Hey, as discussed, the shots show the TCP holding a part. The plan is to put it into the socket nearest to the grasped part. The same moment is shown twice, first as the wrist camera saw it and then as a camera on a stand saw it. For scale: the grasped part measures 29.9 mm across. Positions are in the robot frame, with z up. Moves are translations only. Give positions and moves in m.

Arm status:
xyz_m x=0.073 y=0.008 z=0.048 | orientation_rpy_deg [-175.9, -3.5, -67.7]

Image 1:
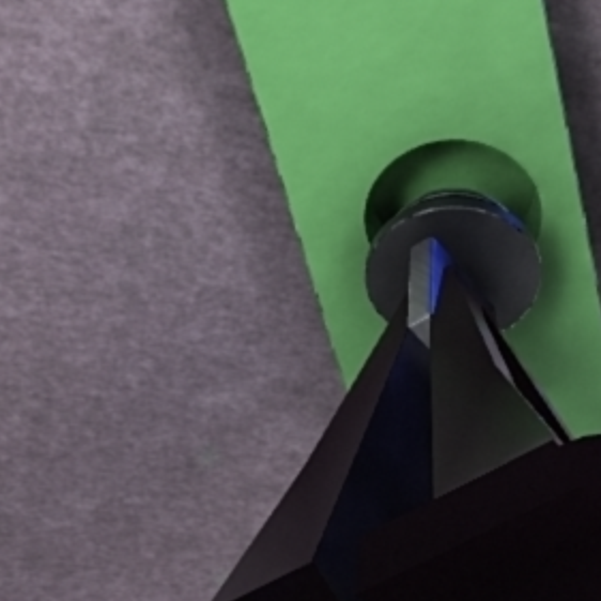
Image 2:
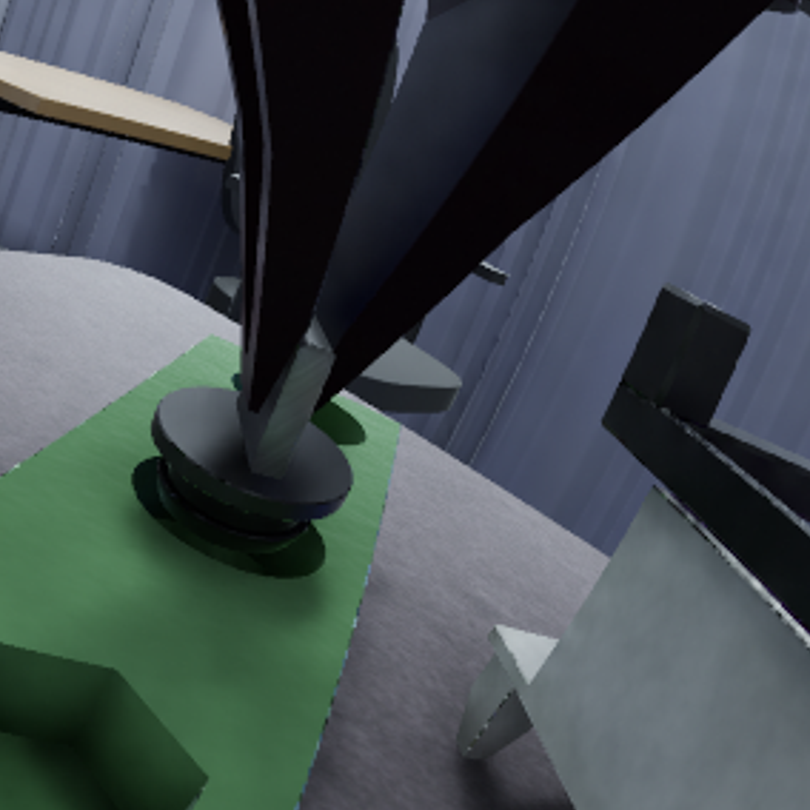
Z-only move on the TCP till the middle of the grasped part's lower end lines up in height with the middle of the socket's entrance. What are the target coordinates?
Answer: x=0.073 y=0.008 z=0.047
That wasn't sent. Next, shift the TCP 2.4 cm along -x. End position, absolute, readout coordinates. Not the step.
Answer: x=0.049 y=0.008 z=0.048
